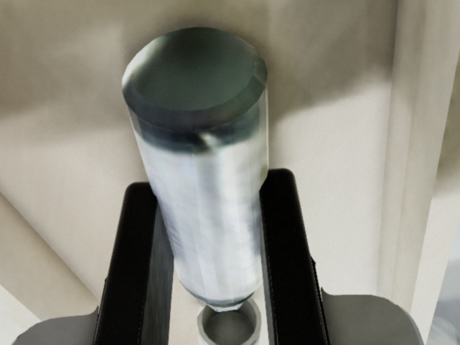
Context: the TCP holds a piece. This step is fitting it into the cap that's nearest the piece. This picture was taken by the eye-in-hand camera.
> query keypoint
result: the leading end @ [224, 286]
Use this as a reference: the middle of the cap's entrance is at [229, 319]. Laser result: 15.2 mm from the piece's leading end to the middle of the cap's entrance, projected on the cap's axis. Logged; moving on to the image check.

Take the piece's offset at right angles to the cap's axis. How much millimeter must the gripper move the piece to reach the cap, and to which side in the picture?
1.2 mm to the right
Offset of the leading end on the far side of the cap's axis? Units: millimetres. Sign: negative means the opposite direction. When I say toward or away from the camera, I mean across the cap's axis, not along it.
+2.0
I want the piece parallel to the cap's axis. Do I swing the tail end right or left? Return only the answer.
Right
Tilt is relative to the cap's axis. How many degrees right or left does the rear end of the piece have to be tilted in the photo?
4° right.
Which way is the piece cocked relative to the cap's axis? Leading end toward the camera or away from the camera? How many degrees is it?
Away, 1°
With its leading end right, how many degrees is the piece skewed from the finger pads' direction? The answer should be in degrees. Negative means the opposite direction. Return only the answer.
+1
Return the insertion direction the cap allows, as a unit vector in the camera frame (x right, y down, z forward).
[-0.01, 0.67, 0.75]
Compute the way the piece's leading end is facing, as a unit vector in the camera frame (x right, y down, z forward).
[0.06, 0.65, 0.76]
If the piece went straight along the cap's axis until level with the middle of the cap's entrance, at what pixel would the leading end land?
[224, 312]
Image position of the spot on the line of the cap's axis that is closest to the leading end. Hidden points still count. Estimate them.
[229, 294]
